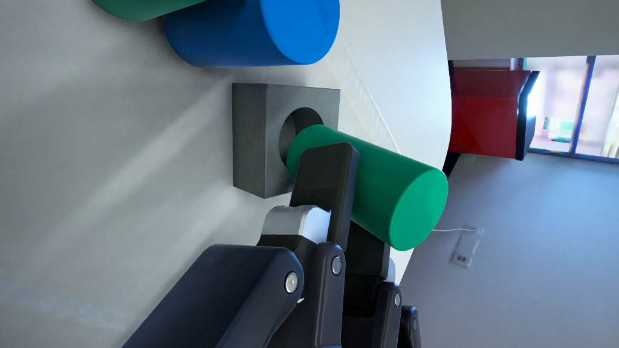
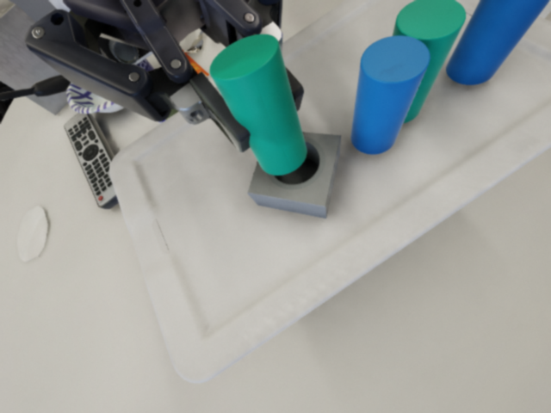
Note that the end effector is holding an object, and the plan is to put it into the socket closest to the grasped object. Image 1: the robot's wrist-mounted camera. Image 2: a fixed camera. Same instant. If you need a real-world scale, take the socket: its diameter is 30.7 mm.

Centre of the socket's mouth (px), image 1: [303, 140]
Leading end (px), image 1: [312, 155]
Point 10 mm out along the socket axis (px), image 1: [319, 143]
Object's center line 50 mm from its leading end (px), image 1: [398, 200]
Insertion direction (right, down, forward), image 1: [-0.72, -0.20, 0.66]
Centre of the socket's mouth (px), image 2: [294, 161]
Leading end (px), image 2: [282, 156]
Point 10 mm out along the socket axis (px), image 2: [291, 153]
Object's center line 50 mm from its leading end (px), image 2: [251, 77]
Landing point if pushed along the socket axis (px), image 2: [284, 161]
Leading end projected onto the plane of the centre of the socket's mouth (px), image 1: [303, 153]
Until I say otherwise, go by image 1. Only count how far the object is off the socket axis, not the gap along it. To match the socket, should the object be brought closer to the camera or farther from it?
Closer
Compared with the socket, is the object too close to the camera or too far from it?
Too far
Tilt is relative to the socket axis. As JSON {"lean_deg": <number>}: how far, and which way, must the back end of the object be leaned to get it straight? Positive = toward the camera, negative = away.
{"lean_deg": -8}
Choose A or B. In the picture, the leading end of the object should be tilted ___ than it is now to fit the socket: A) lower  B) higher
A
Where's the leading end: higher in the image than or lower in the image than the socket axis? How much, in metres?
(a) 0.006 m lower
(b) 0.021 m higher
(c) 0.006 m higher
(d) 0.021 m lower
a
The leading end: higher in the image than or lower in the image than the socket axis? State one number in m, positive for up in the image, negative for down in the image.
-0.006
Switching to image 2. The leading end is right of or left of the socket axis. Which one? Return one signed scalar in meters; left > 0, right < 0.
0.006
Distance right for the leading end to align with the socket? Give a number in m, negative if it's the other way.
0.006
